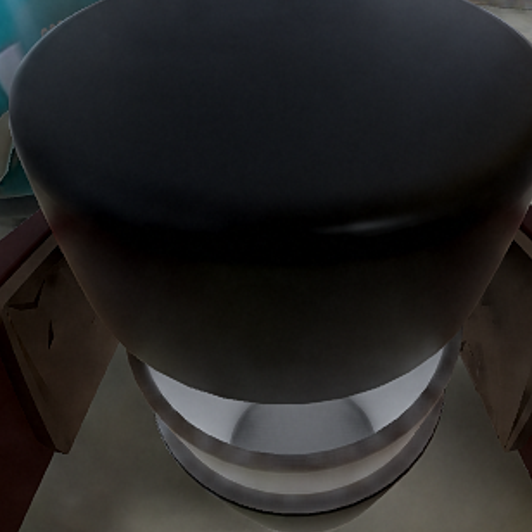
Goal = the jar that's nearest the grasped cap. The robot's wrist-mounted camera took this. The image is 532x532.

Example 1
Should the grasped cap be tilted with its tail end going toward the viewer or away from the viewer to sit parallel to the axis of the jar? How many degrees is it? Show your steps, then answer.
Lower end at [283, 202]
20 mm back along its center line: [284, 47]
If it were straight, that would be at [270, 47]
The difference has a component of 0.8 px toward the viewer
At about 4.27 px/mm, that's 0.8 / 4.27 = 0.2 mm
Its tail end leans asin(0.2 / 20) = 1° that way, so its lower end points away from the viewer
Answer: 1° away

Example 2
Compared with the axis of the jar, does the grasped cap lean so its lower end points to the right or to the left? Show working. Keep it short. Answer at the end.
Lower end at [283, 202]
20 mm back along its center line: [284, 47]
If it were straight, that would be at [270, 47]
The difference has a component of 13.7 px to the right
At about 10.67 px/mm, that's 13.7 / 10.67 = 1.3 mm
Its tail end leans asin(1.3 / 20) = 4° that way, so its lower end points to the left
Answer: left

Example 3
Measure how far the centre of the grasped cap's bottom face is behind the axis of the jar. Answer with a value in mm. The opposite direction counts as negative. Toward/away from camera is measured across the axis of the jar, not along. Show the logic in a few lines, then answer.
Lower end at [283, 202], jar at [291, 298]
Gap along the axis ≈ 8.2 mm
Pushed straight on, it lands at [287, 246]
Its miss has a component of 51.9 px away from the viewer
Scale that way ≈ 6.24 px/mm
Offset = 51.9 / 6.24 = 8.3 mm
Answer: 8.3

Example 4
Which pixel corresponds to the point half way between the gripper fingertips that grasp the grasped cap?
[285, 231]

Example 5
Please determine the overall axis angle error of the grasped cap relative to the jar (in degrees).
4
